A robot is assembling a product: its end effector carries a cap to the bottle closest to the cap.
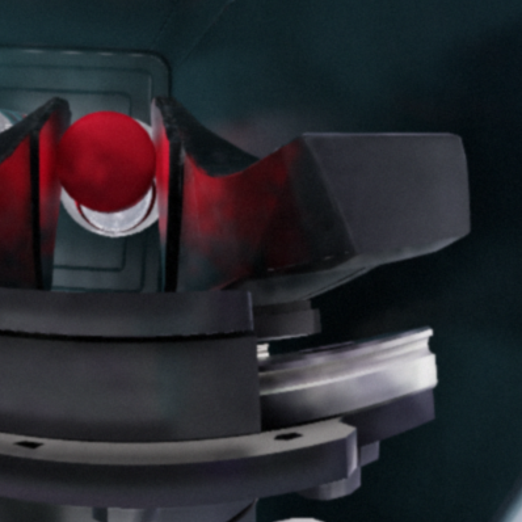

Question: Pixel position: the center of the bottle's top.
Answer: [114, 198]
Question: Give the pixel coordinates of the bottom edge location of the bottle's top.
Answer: [115, 232]
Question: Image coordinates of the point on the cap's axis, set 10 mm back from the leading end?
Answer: [105, 161]
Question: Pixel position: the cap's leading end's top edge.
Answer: [109, 119]
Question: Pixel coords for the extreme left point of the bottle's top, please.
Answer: [78, 197]
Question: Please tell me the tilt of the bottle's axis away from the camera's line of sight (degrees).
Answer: 9 deg
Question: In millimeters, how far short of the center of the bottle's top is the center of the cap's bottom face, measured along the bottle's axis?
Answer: Unclear from nearly end-on: about 0 to 8 mm. A side view would settle it.
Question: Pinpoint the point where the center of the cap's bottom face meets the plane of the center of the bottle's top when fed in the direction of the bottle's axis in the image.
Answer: [109, 164]
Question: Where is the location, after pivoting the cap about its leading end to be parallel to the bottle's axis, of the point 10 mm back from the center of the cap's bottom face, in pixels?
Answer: [108, 168]
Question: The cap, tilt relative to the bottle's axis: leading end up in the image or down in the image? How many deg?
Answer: down, 13 deg
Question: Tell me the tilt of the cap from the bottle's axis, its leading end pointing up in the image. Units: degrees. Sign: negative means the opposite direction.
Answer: -13
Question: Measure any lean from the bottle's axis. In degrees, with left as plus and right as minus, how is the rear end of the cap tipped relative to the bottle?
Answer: +4°
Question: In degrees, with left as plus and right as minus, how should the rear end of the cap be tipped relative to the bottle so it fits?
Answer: -4°
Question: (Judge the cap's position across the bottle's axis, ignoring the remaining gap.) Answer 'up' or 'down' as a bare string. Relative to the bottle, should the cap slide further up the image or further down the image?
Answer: down
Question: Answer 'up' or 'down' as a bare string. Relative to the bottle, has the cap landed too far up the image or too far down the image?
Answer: up
